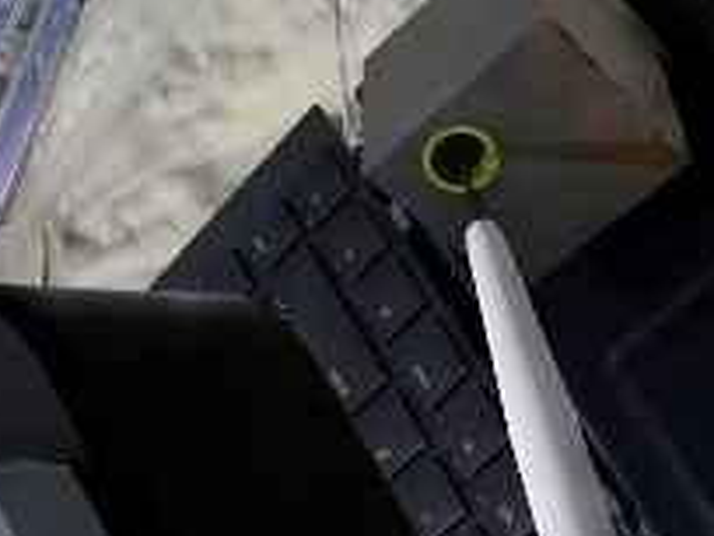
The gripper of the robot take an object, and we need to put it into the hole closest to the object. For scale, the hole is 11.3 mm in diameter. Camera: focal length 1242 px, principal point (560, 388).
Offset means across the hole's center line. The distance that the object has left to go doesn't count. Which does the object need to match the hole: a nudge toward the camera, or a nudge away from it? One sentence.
It needs a nudge away from the camera.
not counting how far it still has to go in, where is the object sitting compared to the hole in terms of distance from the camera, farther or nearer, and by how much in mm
nearer, 1.7 mm
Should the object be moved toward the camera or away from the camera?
away from the camera
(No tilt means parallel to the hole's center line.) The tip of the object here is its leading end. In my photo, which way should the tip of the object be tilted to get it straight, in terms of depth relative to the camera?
Away from the camera
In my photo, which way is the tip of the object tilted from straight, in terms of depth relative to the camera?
Toward the camera
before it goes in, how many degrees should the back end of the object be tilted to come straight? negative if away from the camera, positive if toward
+9°
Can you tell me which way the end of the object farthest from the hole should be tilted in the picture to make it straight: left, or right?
Left
